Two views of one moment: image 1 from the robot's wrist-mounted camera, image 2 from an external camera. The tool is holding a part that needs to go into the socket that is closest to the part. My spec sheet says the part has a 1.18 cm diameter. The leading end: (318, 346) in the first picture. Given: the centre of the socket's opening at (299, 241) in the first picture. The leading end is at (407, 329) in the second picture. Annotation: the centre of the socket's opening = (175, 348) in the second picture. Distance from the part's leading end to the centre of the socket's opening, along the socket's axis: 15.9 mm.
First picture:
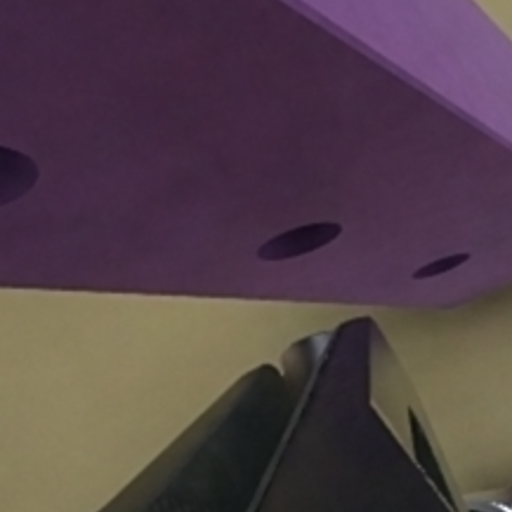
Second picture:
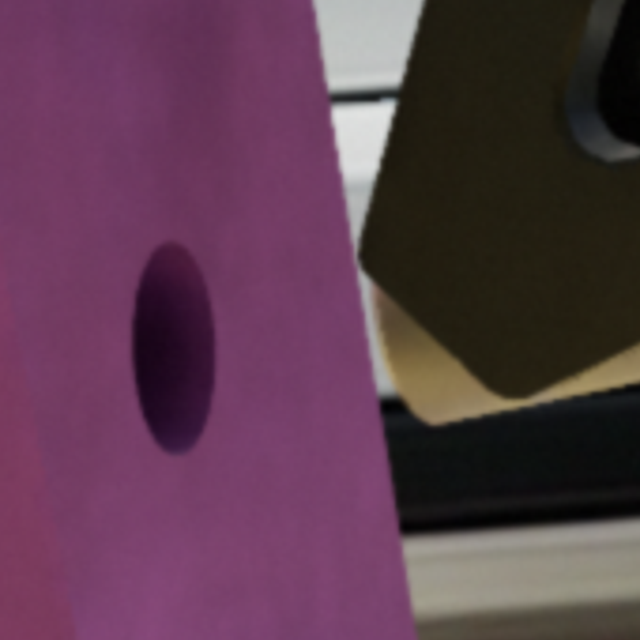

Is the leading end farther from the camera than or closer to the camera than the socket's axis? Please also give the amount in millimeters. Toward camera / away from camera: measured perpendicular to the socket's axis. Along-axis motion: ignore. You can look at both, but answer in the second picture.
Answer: 2.2 mm closer

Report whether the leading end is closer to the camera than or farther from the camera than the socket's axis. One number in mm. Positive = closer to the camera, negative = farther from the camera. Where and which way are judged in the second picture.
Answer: 2.2

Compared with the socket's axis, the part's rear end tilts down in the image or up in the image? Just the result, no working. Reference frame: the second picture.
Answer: up

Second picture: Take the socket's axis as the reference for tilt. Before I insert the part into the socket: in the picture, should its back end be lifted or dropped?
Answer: Dropped
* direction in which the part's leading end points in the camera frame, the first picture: [-0.29, -0.87, 0.38]
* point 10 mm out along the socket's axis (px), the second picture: (327, 343)
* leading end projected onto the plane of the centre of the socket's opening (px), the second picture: (160, 337)
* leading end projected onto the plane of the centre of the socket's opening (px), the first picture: (284, 246)
